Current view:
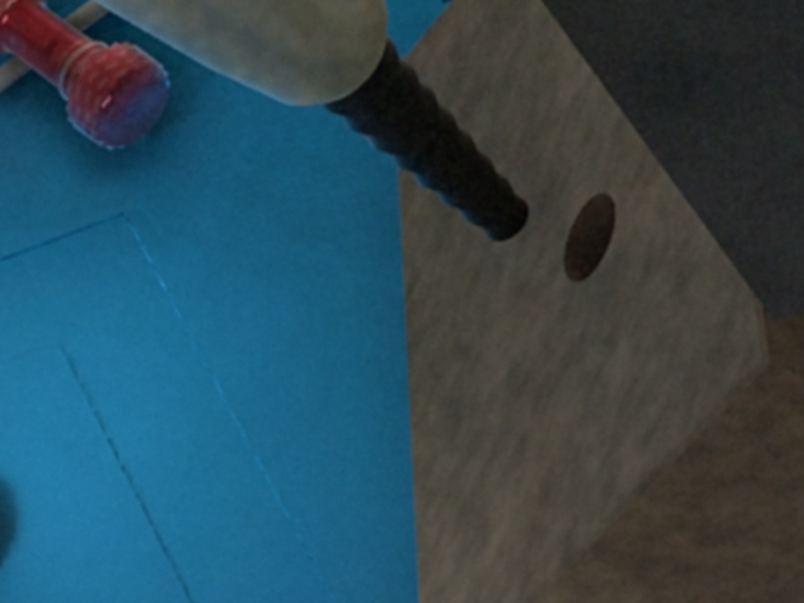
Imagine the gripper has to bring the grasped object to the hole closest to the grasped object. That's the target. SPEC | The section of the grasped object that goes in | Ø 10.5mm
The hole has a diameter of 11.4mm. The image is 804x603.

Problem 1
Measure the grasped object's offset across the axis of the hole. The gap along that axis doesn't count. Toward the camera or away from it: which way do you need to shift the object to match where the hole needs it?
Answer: Toward
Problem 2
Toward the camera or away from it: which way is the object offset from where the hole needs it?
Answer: Away
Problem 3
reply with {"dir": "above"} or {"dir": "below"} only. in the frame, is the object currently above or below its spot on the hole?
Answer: {"dir": "below"}
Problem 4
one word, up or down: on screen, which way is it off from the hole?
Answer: down
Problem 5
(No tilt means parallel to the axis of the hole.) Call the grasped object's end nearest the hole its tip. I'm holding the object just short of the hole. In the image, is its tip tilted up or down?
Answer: Down
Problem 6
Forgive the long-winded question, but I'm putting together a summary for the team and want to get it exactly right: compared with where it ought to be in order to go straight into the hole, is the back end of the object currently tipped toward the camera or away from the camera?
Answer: Toward
